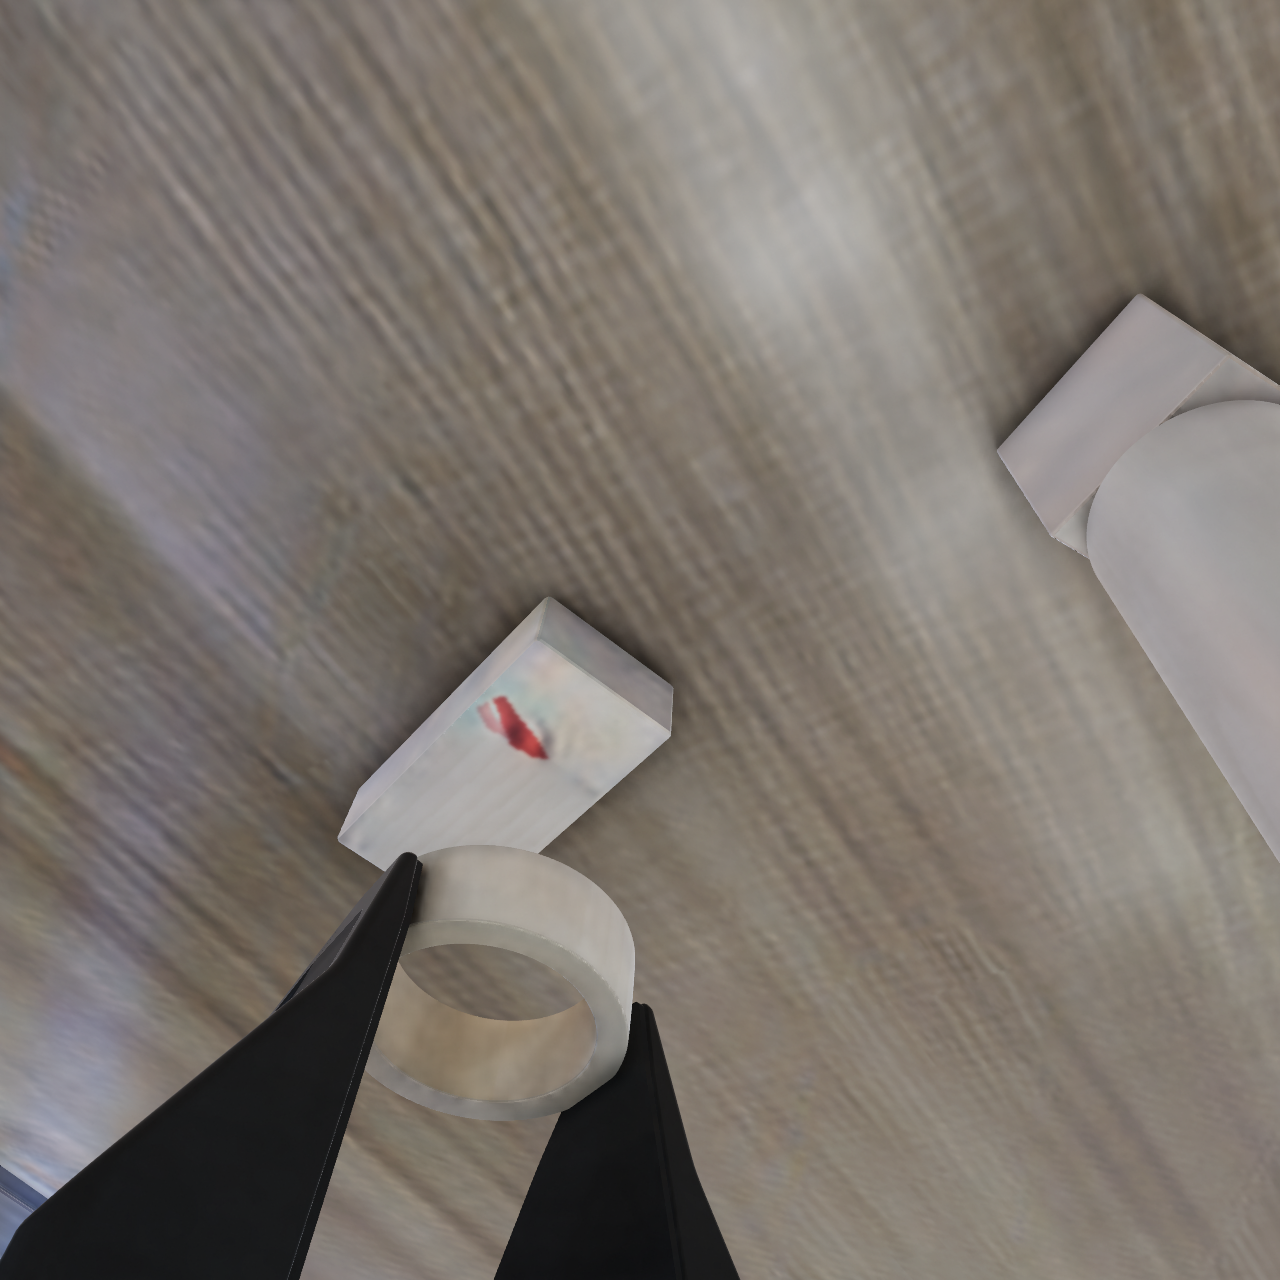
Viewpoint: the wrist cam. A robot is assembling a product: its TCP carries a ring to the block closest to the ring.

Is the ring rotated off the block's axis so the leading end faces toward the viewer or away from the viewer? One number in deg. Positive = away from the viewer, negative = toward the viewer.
0
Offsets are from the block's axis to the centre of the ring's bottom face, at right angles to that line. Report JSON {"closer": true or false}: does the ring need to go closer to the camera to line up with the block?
{"closer": true}
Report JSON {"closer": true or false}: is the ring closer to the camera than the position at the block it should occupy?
{"closer": false}
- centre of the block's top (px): (495, 791)
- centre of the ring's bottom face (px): (498, 947)
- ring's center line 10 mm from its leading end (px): (486, 999)
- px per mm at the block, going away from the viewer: 4.4
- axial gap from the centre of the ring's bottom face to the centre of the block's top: 30.7 mm
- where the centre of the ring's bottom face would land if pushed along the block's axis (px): (532, 816)
